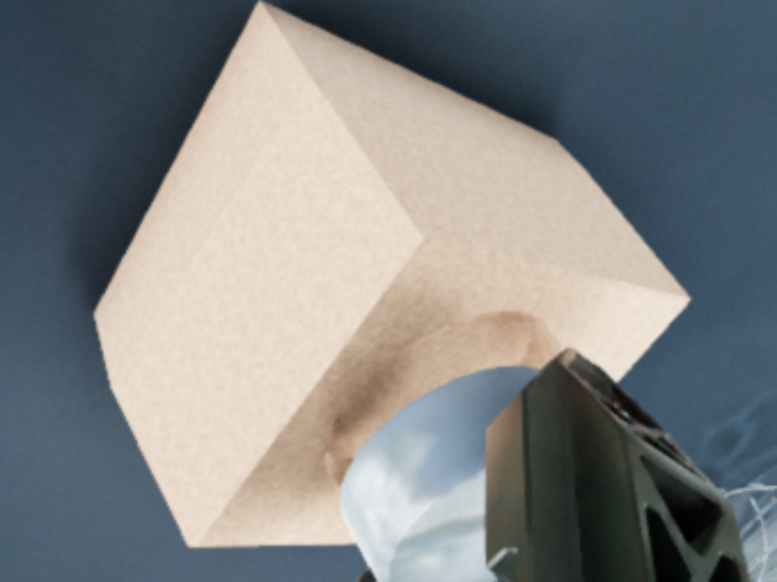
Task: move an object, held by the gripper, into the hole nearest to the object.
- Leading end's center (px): (454, 452)
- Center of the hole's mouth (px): (446, 408)
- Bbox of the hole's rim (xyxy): [325, 311, 560, 496]
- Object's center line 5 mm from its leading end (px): (471, 478)
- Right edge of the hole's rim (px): (558, 336)
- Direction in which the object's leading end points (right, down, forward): [-0.48, -0.74, 0.48]
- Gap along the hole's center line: 10.4 mm
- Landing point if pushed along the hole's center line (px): (421, 400)
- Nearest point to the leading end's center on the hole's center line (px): (479, 459)

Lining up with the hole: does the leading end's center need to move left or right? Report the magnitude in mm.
Right, 2.5 mm

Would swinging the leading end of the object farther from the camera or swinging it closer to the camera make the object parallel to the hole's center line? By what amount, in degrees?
0°

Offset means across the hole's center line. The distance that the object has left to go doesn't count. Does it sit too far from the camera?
No.

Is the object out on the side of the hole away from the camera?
No
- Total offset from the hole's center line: 6.6 mm
